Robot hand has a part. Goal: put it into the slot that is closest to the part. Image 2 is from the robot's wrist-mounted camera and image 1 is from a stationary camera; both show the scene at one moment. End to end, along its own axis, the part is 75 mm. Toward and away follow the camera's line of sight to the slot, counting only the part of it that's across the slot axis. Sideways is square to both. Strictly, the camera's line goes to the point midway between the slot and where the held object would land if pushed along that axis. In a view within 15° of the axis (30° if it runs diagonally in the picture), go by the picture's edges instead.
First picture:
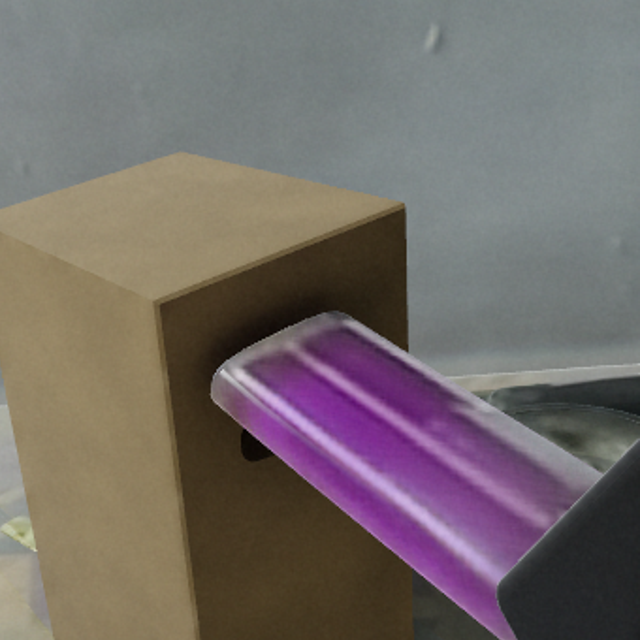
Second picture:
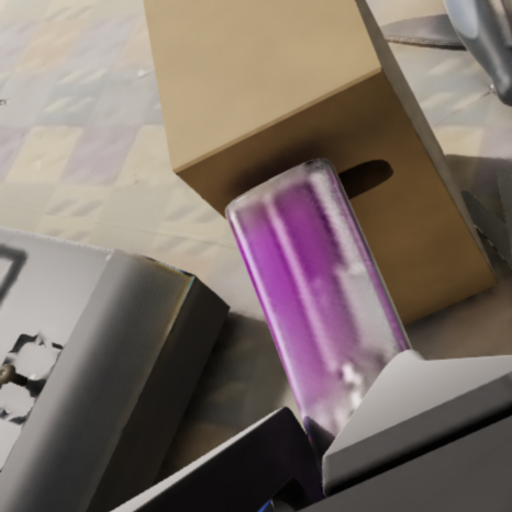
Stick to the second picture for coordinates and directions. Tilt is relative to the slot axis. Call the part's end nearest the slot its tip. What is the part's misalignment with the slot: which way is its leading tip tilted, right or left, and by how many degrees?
Left, 4.8 degrees

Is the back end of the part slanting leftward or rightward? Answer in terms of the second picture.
It slants rightward.

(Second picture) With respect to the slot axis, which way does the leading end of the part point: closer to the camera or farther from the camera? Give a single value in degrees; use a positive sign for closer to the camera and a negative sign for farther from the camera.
+13.0

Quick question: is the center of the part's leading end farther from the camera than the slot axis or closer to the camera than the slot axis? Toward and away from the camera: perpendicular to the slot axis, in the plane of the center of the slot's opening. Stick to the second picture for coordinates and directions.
closer
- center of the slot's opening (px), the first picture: (308, 410)
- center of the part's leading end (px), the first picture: (276, 351)
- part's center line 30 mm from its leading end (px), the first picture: (468, 490)
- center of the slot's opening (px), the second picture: (337, 190)
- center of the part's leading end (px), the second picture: (276, 184)
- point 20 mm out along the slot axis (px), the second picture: (361, 265)
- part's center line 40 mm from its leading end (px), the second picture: (347, 372)
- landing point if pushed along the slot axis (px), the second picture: (272, 171)
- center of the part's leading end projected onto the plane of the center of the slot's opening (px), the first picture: (257, 342)
